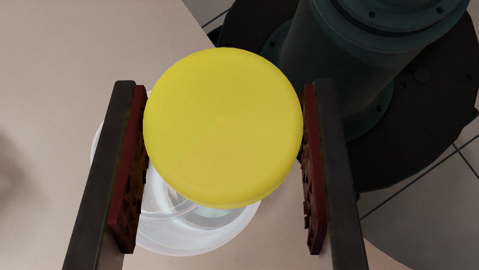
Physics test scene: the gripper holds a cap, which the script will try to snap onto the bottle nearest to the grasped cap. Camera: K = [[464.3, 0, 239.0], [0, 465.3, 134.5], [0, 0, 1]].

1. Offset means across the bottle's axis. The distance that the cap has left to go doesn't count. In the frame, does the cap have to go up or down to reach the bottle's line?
It has to go down in the frame.

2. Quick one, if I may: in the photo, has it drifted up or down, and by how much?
Up, 5 mm

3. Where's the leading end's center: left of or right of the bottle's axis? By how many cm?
right, 2.2 cm

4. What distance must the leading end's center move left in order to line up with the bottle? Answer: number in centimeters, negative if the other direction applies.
+2.2

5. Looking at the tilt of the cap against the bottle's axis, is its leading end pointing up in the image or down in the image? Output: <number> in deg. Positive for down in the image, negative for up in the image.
+4.5

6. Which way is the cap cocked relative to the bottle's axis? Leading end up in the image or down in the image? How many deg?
down, 4.5°

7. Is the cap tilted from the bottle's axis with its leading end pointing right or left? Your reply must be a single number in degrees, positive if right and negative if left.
0.0

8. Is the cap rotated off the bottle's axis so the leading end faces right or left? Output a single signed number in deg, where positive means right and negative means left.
0.0

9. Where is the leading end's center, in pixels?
(225, 135)

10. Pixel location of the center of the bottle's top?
(152, 156)

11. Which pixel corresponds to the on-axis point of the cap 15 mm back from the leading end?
(222, 122)

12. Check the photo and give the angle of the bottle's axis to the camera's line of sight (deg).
12.7°

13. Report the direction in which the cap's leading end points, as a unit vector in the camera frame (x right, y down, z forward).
[0.02, 0.21, 0.98]

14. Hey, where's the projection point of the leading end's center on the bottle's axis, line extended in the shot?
(147, 154)

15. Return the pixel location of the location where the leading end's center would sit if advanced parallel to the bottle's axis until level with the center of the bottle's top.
(226, 139)
